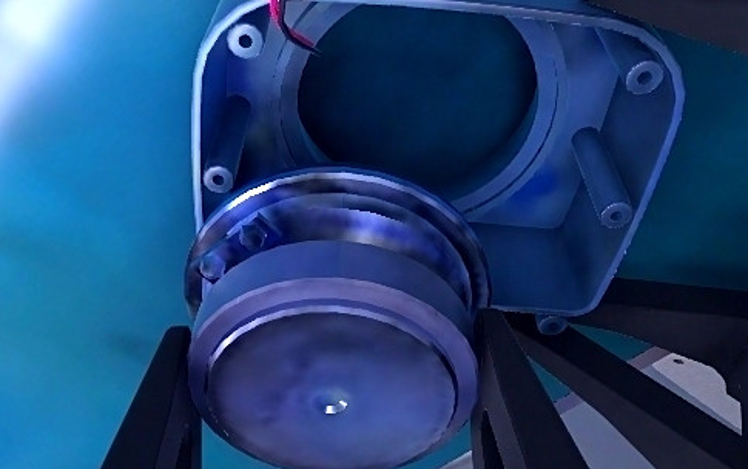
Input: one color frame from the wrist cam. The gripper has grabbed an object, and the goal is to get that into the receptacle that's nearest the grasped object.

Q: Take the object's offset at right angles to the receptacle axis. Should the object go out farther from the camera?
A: No
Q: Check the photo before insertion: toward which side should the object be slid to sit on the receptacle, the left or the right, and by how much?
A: The right, 15 mm
